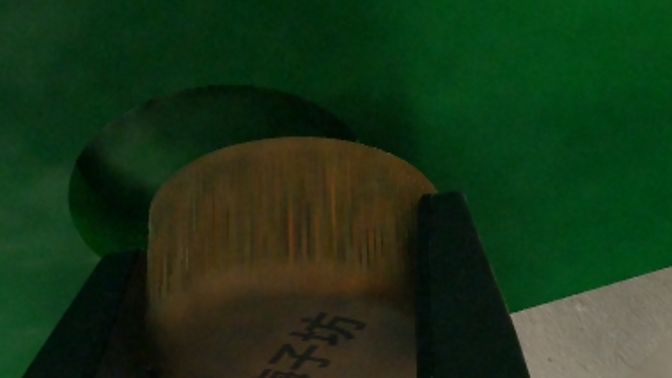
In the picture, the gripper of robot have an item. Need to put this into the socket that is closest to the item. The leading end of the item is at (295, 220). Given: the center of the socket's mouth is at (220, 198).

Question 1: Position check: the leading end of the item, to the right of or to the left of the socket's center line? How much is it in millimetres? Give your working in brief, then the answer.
Leading end at (295, 220), socket at (220, 198)
Gap along the axis ≈ 5.2 mm
Pushed straight in, it lands at (289, 183)
Its miss has a component of 70.4 px to the right
Scale that way ≈ 9.38 px/mm
Offset = 70.4 / 9.38 = 7.5 mm
Answer: Right, 7.5 mm
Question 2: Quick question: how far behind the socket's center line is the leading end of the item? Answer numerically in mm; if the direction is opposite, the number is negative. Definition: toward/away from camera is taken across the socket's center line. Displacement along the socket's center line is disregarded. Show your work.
Leading end at (295, 220), socket at (220, 198)
Gap along the axis ≈ 5.2 mm
Pushed straight in, it lands at (289, 183)
Its miss has a component of 6.8 px toward the viewer
Scale that way ≈ 6.37 px/mm
Offset = 6.8 / 6.37 = 1.1 mm
Answer: -1.1
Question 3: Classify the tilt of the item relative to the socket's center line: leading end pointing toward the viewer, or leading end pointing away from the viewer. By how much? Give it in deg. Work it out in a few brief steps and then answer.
Leading end at (295, 220)
10 mm back along its center line: (297, 306)
If it were straight, that would be at (306, 296)
The difference has a component of 10.4 px away from the viewer
At about 6.17 px/mm, that's 10.4 / 6.17 = 1.7 mm
Its tail end leans asin(1.7 / 10) = 10° that way, so its leading end points toward the viewer
Answer: Toward, 10°
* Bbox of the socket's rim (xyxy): [68, 85, 370, 292]
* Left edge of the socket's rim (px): (71, 215)
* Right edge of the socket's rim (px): (370, 180)
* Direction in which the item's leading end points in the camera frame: [0.00, -0.85, 0.52]
